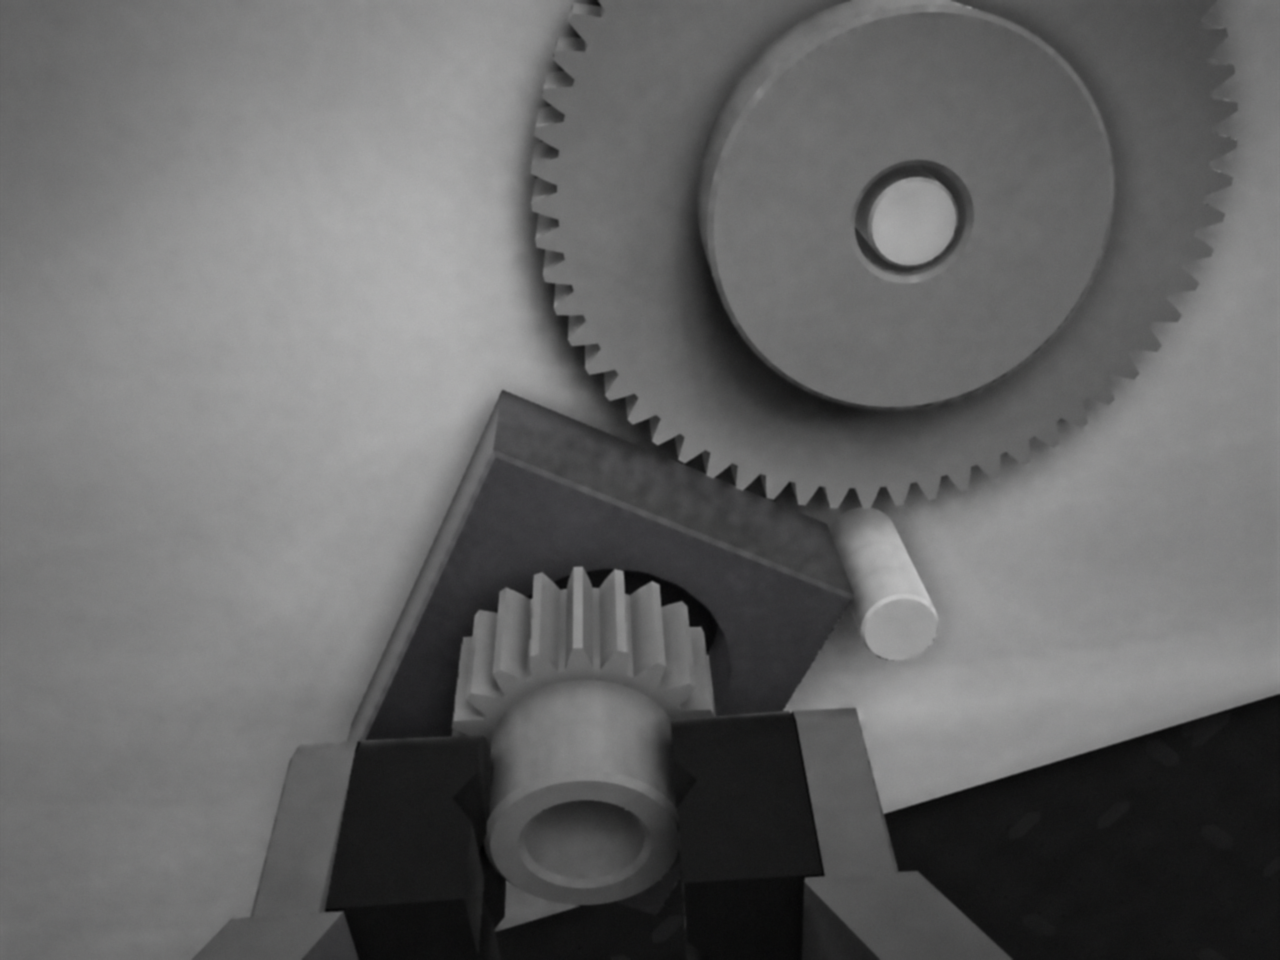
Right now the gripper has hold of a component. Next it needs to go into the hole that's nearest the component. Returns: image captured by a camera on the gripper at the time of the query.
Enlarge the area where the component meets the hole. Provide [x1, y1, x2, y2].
[210, 240, 930, 960]
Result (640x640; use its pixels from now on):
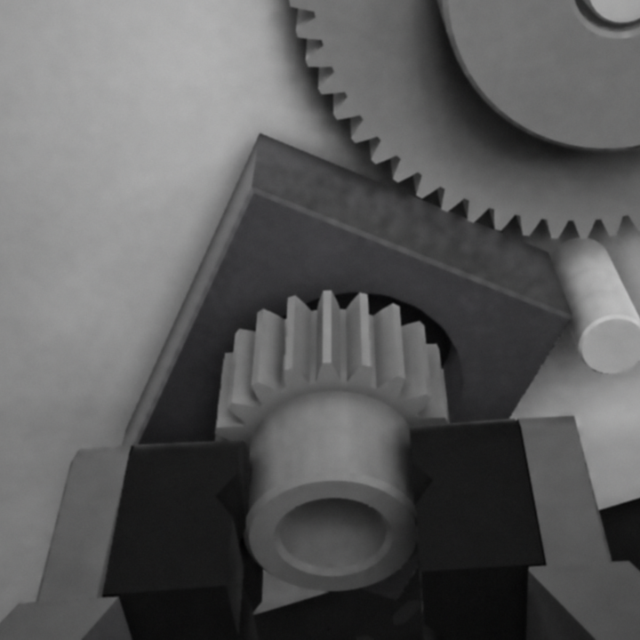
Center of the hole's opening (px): (355, 387)
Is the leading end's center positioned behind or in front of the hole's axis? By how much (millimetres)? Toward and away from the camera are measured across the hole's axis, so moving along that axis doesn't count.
7 mm in front
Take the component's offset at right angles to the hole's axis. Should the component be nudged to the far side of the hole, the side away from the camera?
Yes
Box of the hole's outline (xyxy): [247, 292, 462, 474]
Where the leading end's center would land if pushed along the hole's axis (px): (332, 332)
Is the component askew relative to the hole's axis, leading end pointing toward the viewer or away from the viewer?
Toward
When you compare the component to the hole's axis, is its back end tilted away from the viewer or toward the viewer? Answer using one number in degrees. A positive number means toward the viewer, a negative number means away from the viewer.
-9
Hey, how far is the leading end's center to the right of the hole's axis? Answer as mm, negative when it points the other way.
-2
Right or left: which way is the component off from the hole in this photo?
It's off to the left.
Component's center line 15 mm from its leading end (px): (333, 489)
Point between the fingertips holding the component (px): (332, 467)
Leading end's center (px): (333, 376)
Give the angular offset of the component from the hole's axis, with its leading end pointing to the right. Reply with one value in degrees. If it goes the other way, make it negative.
0
